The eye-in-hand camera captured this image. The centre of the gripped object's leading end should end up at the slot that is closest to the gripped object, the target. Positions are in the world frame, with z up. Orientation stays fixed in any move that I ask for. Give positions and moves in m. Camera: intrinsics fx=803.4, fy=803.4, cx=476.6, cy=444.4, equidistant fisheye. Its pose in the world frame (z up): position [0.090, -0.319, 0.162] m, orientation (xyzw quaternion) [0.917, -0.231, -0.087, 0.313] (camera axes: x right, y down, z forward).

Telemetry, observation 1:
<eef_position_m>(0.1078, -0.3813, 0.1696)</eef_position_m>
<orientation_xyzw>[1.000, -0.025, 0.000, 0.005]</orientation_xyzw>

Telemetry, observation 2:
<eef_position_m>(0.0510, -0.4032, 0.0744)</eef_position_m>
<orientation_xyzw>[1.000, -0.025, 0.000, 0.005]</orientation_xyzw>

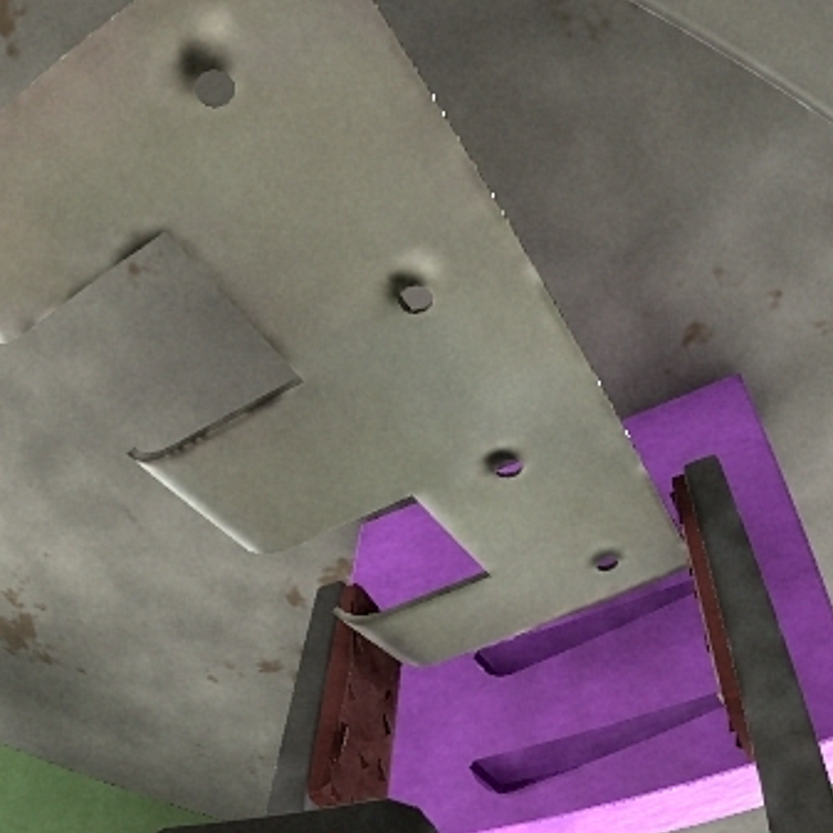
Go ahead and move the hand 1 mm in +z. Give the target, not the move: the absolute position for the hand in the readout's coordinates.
(0.0510, -0.4032, 0.0754)
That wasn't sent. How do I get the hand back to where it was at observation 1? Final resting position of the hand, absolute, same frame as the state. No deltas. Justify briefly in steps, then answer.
Now at (0.0510, -0.4032, 0.0744)
Move by (0.0568, 0.0219, 0.0952)
x: 0.0510 + 0.0568 = 0.1078
y: -0.4032 + 0.0219 = -0.3813
z: 0.0744 + 0.0952 = 0.1696
Final answer: (0.1078, -0.3813, 0.1696)
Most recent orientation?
[1.000, -0.025, 0.000, 0.005]
